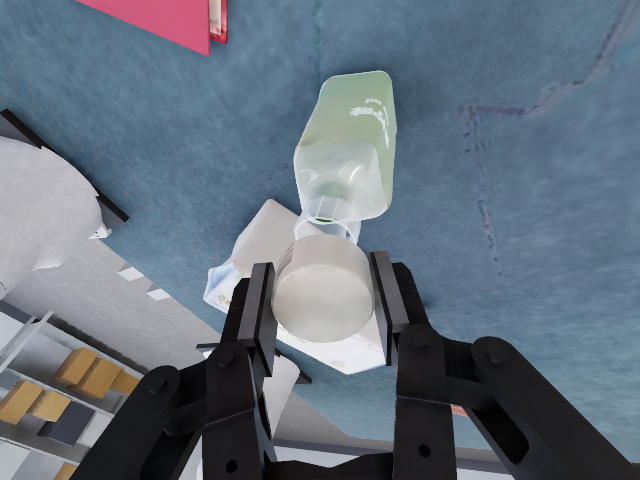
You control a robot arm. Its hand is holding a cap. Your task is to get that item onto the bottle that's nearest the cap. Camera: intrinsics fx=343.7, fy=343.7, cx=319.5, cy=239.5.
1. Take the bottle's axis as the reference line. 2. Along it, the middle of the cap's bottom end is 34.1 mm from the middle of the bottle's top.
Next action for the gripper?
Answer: Swing the cap's rear end 9 degrees left and 19 degrees away from the camera, pivoting on its leading end. Shift the cap 4 mm left and 18 mm away from the camera. Then guide it straight on.
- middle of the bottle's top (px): (324, 240)
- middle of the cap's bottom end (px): (323, 274)
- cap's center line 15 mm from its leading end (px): (322, 298)
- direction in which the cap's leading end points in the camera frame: [0.02, -0.50, 0.87]
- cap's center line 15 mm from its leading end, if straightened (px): (314, 305)
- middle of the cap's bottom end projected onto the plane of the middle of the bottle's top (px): (339, 218)
